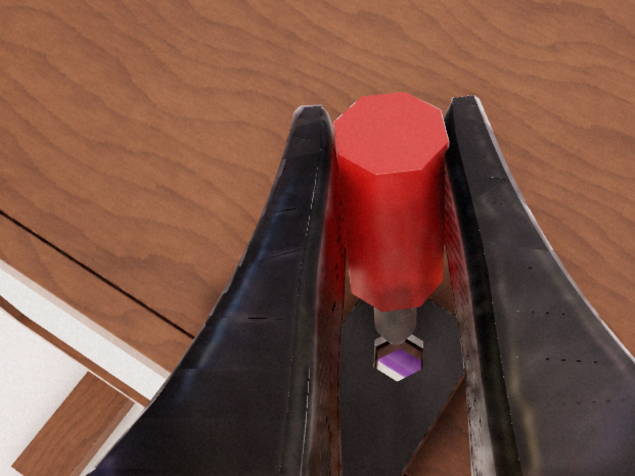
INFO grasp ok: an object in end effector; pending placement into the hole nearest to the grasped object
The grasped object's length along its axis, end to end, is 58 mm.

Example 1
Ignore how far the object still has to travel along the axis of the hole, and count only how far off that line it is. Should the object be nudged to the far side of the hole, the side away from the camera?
No
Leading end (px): (396, 336)
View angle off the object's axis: 30.6°
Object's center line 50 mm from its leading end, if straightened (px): (394, 233)
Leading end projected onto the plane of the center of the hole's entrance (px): (396, 339)
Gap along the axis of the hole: 2.0 mm
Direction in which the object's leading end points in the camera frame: [-0.01, 0.62, 0.79]
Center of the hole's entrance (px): (398, 354)

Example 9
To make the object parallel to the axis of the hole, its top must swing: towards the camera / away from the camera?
Towards

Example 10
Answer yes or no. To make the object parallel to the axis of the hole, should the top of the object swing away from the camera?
No
